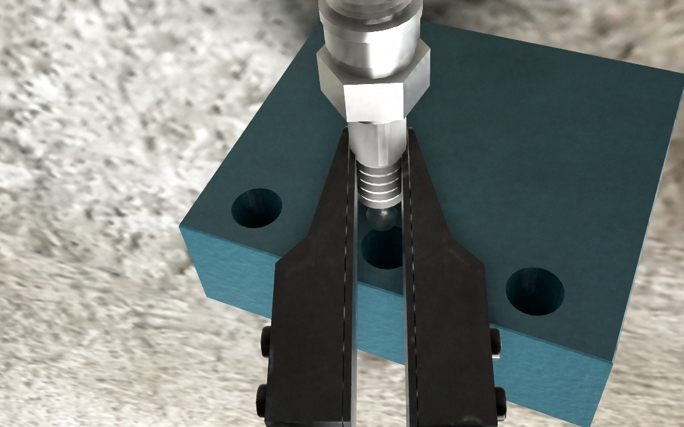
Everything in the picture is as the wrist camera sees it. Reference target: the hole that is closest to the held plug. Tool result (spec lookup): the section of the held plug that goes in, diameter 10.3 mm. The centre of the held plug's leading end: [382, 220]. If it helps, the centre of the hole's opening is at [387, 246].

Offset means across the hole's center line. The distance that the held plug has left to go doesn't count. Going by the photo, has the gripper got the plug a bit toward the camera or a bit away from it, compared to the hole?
A bit away from the camera, 5 mm.
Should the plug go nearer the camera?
Yes
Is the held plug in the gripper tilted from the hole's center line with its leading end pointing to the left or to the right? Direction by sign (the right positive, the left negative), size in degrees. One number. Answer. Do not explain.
-1
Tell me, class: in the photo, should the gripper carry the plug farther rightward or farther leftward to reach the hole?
It should carry it farther rightward.
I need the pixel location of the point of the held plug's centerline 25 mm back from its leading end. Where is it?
[377, 133]
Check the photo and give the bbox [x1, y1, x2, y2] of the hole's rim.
[360, 225, 415, 269]
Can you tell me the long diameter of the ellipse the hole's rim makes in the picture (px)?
55
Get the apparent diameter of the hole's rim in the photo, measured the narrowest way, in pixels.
44
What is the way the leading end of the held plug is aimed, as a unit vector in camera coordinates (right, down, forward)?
[0.07, 0.63, 0.77]
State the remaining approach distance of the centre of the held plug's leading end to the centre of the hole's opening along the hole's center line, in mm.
3 mm
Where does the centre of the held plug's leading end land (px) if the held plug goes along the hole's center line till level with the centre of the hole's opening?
[382, 228]
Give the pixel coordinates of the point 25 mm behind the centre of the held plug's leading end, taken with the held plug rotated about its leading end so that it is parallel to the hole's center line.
[375, 134]
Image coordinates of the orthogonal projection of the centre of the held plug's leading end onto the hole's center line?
[387, 238]
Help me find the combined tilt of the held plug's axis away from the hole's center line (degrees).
1
